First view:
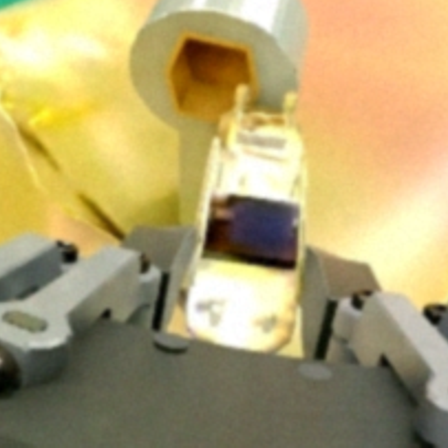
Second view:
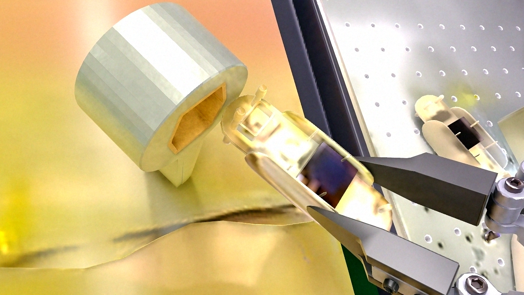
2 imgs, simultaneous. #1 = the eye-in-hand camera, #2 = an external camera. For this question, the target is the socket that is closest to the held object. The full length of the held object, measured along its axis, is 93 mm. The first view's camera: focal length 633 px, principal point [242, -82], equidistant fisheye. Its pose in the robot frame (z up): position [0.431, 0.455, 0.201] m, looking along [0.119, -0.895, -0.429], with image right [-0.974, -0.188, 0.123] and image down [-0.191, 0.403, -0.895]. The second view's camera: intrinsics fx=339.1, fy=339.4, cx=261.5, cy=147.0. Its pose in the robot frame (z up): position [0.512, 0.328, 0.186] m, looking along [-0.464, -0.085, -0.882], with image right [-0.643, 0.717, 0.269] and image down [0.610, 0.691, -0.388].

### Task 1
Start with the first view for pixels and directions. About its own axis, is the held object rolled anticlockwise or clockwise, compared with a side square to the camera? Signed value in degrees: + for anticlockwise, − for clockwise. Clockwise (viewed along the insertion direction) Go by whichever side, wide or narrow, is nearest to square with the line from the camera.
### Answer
-4.0
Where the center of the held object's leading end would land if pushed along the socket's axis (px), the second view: [227, 102]
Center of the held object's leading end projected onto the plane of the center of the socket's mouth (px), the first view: [263, 106]
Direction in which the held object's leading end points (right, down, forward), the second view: [-0.77, -0.63, 0.02]
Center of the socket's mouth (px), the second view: [198, 120]
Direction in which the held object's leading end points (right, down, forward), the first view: [0.09, -0.44, 0.89]
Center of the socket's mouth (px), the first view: [211, 82]
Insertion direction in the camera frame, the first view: [0.19, -0.40, 0.90]

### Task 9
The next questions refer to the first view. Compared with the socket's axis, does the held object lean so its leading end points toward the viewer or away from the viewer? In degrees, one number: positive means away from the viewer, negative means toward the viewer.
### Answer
-0.4
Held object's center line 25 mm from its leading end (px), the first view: [257, 161]
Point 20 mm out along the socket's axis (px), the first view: [197, 120]
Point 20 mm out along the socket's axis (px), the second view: [232, 153]
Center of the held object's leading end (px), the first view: [262, 108]
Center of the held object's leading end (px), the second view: [229, 104]

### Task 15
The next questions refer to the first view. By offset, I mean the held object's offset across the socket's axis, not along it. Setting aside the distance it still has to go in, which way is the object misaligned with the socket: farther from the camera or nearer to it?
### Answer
Farther

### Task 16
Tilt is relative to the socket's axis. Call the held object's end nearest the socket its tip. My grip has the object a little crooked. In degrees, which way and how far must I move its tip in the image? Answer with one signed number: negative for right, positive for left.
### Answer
-5.9°

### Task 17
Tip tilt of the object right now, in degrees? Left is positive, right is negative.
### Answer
+5.9°
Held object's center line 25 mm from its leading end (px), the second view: [271, 138]
